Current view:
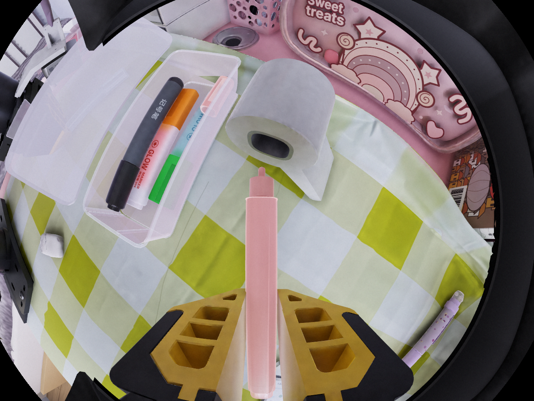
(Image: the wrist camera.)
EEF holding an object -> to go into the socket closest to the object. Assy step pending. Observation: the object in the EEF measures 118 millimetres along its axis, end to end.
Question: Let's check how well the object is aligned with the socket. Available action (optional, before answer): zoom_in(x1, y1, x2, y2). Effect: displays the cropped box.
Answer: zoom_in(160, 90, 380, 310)
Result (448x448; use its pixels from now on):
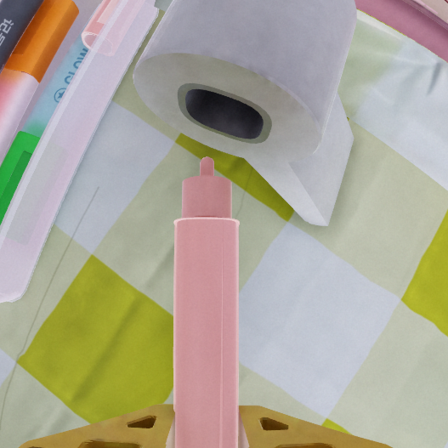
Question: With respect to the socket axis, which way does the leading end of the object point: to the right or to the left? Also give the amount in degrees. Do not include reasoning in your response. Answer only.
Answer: left, 20.4 deg
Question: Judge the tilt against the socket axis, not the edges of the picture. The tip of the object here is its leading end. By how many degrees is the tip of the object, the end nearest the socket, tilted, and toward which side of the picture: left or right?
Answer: 20.4° to the left
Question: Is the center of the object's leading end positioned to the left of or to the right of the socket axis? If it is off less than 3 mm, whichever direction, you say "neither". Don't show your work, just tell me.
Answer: neither
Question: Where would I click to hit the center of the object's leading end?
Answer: (207, 157)
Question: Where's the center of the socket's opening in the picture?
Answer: (223, 115)
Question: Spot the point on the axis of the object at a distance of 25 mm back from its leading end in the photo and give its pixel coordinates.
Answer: (206, 264)
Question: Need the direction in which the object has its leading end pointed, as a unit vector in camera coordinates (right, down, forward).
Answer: [0.00, -0.98, 0.20]
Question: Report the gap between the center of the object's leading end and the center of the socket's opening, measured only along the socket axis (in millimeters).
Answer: 11.2 mm
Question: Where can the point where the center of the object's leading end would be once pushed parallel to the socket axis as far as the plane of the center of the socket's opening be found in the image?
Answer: (223, 117)
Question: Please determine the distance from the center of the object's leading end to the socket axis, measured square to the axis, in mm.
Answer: 1.0 mm
